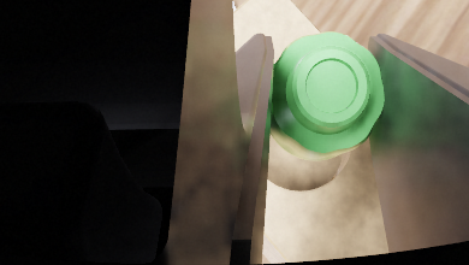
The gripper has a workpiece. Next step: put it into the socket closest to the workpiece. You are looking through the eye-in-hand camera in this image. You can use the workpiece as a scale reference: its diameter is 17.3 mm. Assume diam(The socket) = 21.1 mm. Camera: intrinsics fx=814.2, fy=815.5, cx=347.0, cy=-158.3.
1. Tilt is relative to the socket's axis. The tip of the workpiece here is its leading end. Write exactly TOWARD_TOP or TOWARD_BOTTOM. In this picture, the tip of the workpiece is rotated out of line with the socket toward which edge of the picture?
TOWARD_TOP
